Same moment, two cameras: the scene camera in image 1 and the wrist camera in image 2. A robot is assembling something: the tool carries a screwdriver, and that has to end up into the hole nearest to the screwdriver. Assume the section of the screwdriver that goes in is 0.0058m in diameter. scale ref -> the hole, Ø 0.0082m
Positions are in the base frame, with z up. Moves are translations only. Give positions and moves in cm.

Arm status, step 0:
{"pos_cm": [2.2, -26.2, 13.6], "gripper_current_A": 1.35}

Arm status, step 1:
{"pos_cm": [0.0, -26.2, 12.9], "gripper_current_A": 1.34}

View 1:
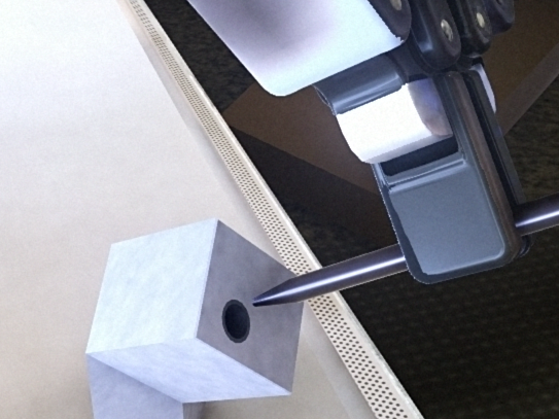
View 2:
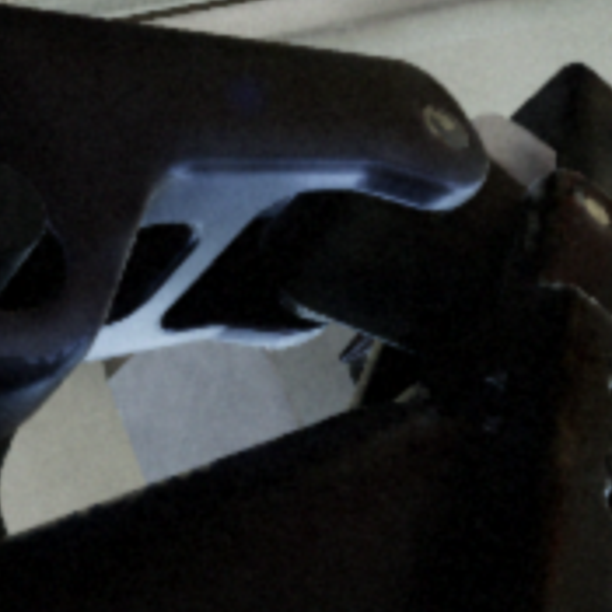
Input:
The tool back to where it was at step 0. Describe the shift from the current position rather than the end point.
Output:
[2.2, 0.0, 0.7]
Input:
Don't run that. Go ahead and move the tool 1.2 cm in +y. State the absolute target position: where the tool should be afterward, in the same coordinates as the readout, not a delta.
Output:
[0.0, -25.0, 12.9]
